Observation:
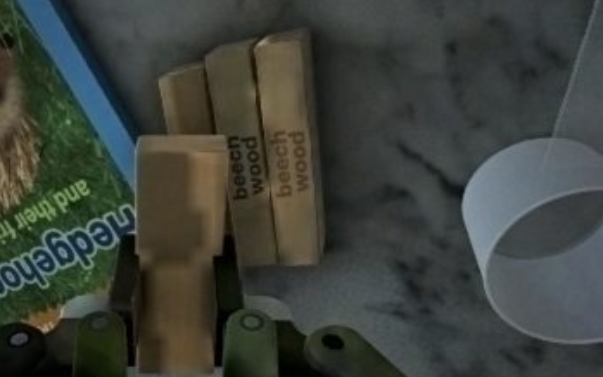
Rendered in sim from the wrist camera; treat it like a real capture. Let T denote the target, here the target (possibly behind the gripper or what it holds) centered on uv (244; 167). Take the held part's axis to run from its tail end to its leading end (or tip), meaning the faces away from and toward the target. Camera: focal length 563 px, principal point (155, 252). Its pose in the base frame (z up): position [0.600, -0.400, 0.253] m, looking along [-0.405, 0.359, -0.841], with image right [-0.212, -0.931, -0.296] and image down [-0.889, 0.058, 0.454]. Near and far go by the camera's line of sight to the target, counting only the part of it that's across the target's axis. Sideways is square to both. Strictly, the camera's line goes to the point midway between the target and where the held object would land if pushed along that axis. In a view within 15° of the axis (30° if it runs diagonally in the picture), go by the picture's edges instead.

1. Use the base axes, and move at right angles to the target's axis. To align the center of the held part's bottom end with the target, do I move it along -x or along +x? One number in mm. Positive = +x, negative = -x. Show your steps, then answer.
Move right ≈ 5.9 mm, along [-0.59, -0.81, 0.00]
Move to the far side ≈ -24.6 mm, along [-0.81, 0.59, 0.00]
x: 5.9 × -0.59 + -24.6 × -0.81 = 16.4 mm
Answer: 16.4

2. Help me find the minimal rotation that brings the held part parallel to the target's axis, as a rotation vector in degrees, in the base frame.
[-15, 3, 0]

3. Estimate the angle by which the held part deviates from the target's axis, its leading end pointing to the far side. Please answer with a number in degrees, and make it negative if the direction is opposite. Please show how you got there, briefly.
Leading end at (178, 250)
10 mm back along its center line: (178, 265)
If it were straight, that would be at (169, 265)
The difference has a component of 3.0 px to the near side
At about 2.78 px/mm, that's 3.0 / 2.78 = 1.1 mm
Its tail end leans asin(1.1 / 10) = 6° that way, so its leading end points to the far side
Answer: 6

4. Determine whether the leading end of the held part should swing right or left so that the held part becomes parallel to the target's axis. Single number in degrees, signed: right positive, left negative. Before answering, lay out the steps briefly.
Leading end at (178, 250)
10 mm back along its center line: (178, 265)
If it were straight, that would be at (169, 265)
The difference has a component of 7.8 px right
At about 3.31 px/mm, that's 7.8 / 3.31 = 2.4 mm
Its tail end leans asin(2.4 / 10) = 14° that way, so its leading end points left
Answer: 14

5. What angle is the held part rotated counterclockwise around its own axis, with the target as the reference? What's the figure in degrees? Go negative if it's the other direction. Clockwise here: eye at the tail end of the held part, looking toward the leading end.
-13

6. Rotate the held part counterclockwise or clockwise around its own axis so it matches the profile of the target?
counterclockwise

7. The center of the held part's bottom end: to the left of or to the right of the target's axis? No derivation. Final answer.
left

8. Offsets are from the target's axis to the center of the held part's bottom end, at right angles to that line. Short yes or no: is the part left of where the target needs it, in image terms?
Yes

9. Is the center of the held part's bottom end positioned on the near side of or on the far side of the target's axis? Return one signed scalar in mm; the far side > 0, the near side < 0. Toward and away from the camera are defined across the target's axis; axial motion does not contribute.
24.6

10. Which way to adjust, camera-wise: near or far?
Near.

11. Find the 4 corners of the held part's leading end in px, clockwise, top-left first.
(138, 133), (225, 134), (211, 346), (139, 344)

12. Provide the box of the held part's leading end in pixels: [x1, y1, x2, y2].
[138, 133, 225, 346]

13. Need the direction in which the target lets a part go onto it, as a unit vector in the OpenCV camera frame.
[0.30, -0.45, 0.84]

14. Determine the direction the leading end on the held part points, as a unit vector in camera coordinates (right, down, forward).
[0.04, -0.47, 0.88]

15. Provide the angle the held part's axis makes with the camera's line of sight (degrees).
28 degrees

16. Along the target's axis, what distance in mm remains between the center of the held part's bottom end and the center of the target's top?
25.9 mm

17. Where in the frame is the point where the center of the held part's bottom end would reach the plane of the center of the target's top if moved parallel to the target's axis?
(197, 217)
